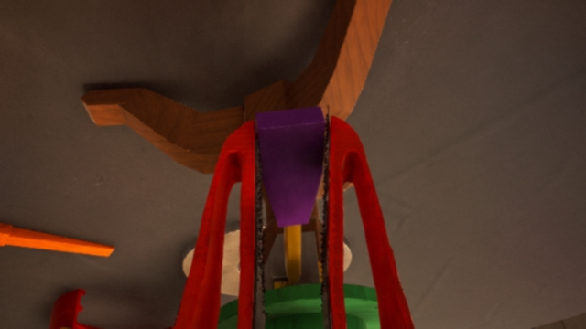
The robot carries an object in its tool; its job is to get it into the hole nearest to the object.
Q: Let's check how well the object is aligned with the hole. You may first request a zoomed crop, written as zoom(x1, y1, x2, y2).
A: zoom(240, 220, 340, 320)
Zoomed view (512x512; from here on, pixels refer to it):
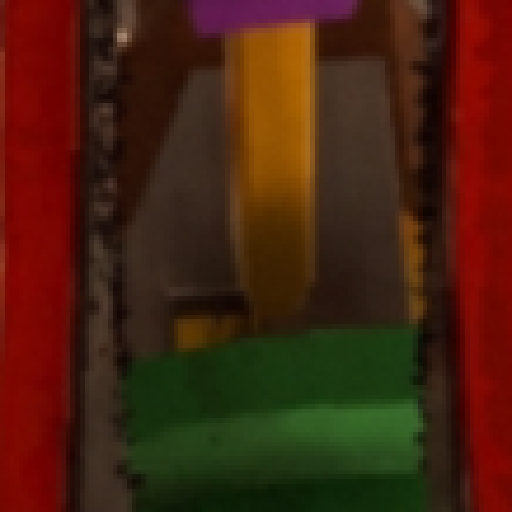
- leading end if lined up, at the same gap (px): [216, 317]
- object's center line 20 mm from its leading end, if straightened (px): [276, 161]
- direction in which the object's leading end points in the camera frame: [0.01, 0.68, 0.74]
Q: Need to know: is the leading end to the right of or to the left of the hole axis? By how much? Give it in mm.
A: 4 mm right
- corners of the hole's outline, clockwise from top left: [171, 293], [256, 287], [263, 370], [175, 376]
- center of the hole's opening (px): [216, 331]
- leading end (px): [274, 289]
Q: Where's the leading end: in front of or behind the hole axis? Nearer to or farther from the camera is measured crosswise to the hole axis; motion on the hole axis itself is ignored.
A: behind
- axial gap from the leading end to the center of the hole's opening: 2 mm
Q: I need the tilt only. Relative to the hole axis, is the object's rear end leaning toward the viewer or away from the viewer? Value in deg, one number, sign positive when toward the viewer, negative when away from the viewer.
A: -8
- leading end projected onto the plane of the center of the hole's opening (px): [273, 303]
